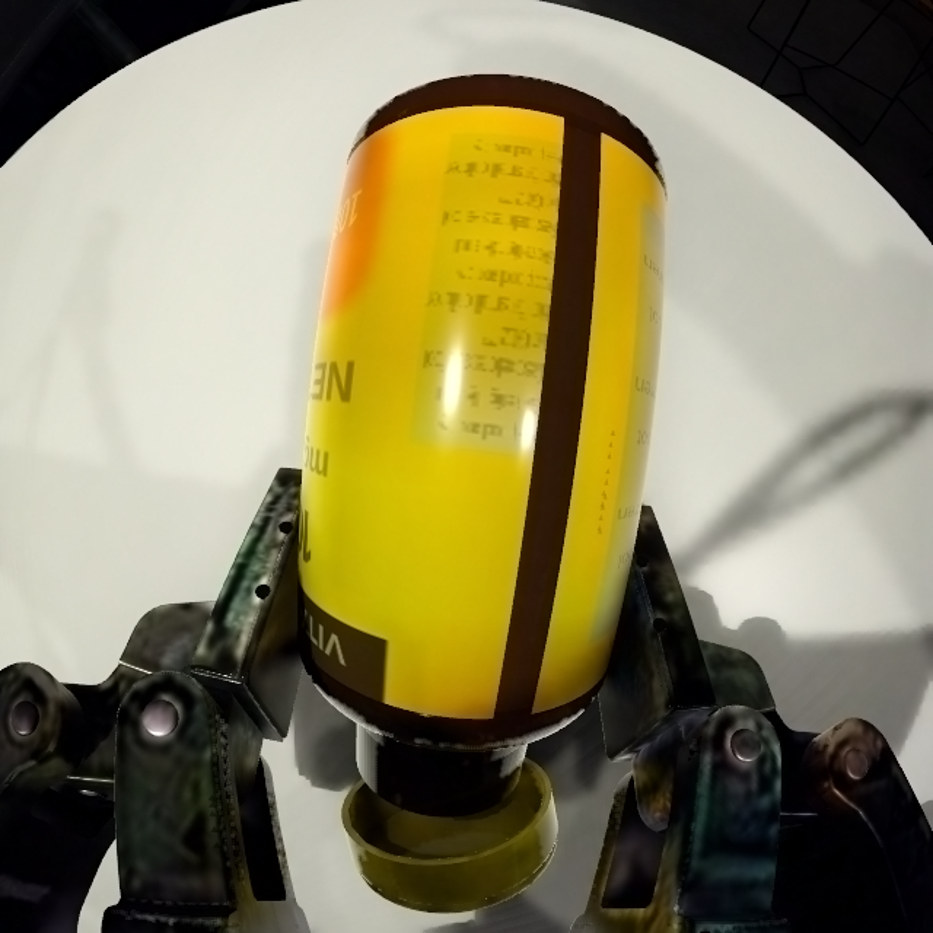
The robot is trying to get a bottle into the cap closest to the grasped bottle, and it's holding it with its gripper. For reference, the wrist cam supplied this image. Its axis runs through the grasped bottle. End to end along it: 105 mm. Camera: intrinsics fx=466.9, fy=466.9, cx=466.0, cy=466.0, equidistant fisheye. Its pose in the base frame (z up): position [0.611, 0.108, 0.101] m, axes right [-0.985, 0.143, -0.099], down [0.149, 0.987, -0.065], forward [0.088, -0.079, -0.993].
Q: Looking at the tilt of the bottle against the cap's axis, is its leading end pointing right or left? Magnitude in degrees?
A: 13° left
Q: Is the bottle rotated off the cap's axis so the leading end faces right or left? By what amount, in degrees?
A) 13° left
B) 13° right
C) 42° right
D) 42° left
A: A
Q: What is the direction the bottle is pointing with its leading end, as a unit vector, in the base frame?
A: [0.27, 0.95, -0.15]
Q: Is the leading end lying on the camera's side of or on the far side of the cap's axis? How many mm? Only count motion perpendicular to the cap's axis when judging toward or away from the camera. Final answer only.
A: 2 mm to the far side
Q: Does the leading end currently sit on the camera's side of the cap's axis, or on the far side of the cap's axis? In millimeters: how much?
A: 2 mm to the far side
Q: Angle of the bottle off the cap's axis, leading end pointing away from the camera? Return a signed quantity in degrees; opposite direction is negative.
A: 13
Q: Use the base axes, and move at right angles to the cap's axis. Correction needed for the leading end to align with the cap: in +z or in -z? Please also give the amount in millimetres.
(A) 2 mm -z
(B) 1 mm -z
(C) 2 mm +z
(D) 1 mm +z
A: C
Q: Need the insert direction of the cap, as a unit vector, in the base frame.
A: [0.00, 1.00, 0.00]
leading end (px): (439, 758)
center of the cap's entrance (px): (444, 796)
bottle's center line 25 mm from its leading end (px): (452, 647)
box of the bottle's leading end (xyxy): [356, 712, 520, 817]
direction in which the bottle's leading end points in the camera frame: [-0.11, 0.99, 0.10]
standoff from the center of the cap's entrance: 8 mm
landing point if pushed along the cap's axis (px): (445, 790)
